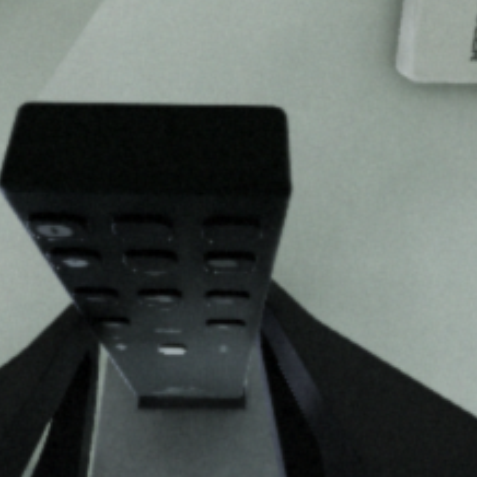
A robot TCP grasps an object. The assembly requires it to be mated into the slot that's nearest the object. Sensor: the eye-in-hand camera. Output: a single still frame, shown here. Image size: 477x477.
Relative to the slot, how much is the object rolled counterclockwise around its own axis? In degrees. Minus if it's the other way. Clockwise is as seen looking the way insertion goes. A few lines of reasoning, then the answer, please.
Across its leading end, its midline runs from (136, 375) to (241, 377)
Matched to the slot, that would run from (136, 376) to (241, 376)
So it's rolled about 1° clockwise
=> -1

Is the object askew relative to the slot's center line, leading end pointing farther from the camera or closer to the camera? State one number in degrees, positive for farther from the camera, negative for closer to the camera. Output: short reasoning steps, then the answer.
Leading end at (189, 376)
50 mm back along its center line: (182, 340)
If it were straight, that would be at (178, 318)
The difference has a component of 21.7 px closer to the camera
At about 3.13 px/mm, that's 21.7 / 3.13 = 6.9 mm
Its rear end leans asin(6.9 / 50) = 8° that way, so its leading end points farther from the camera
=> 8

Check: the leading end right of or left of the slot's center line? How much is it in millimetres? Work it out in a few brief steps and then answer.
Leading end at (189, 376), slot at (190, 383)
Gap along the axis ≈ 9.0 mm
Pushed straight in, it lands at (190, 384)
Its miss has a component of 0.2 px left
Scale that way ≈ 2.59 px/mm
Offset = 0.2 / 2.59 = 0.1 mm
=> left, 0.1 mm

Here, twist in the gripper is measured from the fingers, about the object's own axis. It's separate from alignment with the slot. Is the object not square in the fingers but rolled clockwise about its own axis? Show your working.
Across its leading end, its midline runs from (136, 375) to (241, 377)
Square in the fingers, that would run from (136, 380) to (241, 372)
So it's rolled about 6° clockwise
=> yes

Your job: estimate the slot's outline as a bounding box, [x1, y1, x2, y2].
[131, 359, 247, 409]

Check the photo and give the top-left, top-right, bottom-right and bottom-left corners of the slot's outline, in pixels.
(136, 359), (246, 359), (247, 409), (131, 409)

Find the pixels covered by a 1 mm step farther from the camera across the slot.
2.6
